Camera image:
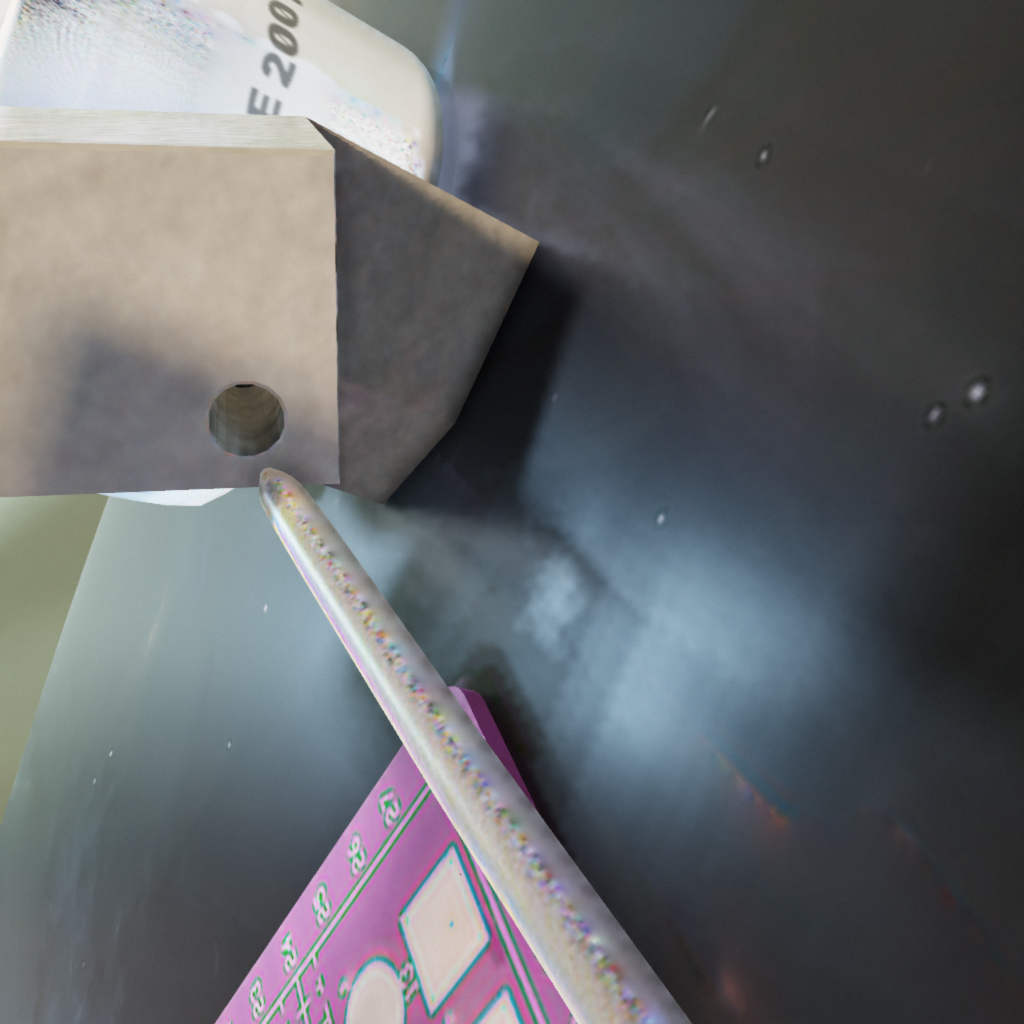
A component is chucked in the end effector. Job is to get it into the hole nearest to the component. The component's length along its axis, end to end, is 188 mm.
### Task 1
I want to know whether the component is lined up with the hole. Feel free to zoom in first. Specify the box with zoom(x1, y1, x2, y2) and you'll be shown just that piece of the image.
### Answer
zoom(40, 300, 440, 700)
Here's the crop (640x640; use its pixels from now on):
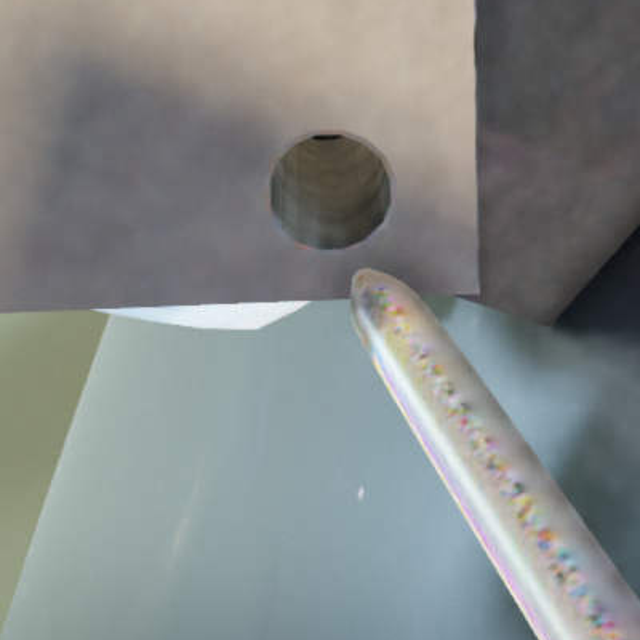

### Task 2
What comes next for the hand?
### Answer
Tilt the component's tail end 15° left and 11° closer to the camera, pivoting on its leading end. Shift the component 1.5 mm left. Then guide it straight in.
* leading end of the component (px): (362,275)
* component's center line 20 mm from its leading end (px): (495,488)
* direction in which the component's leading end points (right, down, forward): [-0.46, -0.51, 0.72]

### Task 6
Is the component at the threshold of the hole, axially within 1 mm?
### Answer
no
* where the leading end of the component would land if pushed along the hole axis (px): (354,183)
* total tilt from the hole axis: 18°
